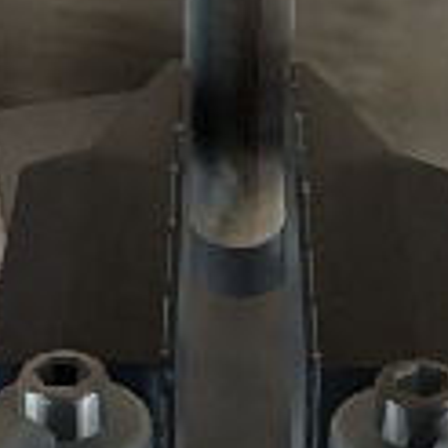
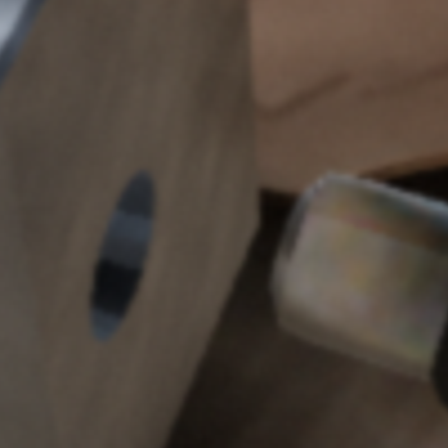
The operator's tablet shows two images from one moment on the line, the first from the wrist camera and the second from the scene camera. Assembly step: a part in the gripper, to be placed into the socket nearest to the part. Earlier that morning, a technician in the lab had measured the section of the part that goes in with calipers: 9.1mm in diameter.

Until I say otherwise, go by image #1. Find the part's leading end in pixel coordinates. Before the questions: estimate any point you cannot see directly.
(236, 221)
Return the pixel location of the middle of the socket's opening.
(241, 257)
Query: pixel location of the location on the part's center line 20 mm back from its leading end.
(239, 52)
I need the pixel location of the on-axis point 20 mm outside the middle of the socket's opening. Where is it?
(243, 110)
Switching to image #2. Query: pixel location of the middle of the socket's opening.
(123, 256)
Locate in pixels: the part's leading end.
(288, 243)
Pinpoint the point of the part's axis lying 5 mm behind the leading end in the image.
(377, 272)
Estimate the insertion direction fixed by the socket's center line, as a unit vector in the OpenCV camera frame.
[-0.92, -0.23, 0.33]
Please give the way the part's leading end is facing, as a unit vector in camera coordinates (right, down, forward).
[-0.91, -0.29, 0.28]
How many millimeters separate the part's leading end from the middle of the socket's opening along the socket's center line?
9.3 mm
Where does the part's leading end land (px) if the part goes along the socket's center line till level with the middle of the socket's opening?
(127, 201)
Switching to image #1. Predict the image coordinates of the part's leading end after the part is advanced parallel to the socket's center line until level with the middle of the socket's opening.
(235, 286)
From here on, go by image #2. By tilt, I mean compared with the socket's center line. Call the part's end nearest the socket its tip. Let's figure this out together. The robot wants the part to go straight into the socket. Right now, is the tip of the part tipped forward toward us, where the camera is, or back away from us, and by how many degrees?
Forward toward us, 3 degrees.
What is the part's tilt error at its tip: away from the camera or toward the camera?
The tip is off by 3° toward the camera.
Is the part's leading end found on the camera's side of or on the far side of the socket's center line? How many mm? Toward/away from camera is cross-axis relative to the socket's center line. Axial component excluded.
Camera's side, 2.1 mm
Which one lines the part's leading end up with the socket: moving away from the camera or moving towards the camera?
Away
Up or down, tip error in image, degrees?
Up 3°
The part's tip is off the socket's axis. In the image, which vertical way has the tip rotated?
Up
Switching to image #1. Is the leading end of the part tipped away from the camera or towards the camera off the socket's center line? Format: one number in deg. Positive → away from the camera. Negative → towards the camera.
-5
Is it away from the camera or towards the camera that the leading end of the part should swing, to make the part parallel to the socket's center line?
Away
